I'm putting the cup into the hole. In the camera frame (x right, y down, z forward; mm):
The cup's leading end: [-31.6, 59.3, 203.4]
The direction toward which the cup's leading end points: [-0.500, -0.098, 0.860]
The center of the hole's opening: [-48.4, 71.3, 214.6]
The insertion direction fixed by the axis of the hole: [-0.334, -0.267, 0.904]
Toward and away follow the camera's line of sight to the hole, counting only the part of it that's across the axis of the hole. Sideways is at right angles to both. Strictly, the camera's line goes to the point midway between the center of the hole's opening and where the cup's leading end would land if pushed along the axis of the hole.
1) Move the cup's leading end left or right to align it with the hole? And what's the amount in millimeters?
Left, 15.8 mm
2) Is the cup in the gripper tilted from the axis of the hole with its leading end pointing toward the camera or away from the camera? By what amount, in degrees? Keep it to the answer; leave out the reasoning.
Away, 7°
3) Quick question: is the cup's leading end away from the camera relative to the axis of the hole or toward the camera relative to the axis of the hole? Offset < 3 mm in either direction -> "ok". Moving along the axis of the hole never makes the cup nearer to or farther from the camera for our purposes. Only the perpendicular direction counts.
Toward
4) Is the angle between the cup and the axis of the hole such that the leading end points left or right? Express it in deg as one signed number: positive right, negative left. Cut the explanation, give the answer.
-12
